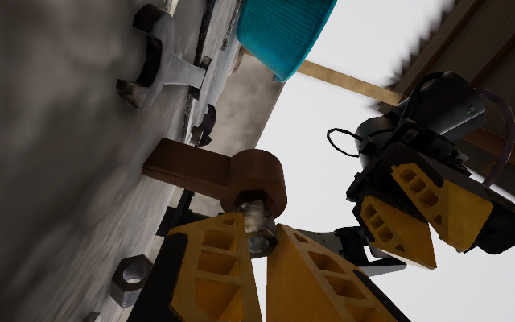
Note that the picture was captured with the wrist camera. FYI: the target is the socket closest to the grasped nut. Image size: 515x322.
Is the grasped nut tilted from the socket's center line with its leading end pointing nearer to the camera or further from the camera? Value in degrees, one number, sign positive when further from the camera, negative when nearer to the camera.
7
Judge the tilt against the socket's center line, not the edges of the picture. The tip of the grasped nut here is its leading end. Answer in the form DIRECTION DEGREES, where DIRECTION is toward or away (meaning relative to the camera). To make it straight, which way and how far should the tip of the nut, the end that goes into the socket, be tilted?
toward 7
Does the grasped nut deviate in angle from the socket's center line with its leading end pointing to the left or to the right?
left
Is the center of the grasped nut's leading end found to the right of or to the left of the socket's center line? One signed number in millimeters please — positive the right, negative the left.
0
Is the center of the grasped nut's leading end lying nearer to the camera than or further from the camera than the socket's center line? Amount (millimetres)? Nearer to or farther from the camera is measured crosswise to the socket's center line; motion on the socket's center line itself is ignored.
6 mm further
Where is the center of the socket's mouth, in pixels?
(253, 203)
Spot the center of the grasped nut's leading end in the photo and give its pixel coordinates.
(253, 214)
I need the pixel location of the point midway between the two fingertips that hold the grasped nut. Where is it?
(254, 225)
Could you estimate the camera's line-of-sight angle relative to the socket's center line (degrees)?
47
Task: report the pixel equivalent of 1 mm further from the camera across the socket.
1.4
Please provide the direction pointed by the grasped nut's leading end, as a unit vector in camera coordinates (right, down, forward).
[-0.09, -0.48, 0.87]
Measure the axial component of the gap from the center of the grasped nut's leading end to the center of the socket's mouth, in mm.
3
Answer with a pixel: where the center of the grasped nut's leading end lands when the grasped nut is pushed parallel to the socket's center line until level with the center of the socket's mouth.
(253, 210)
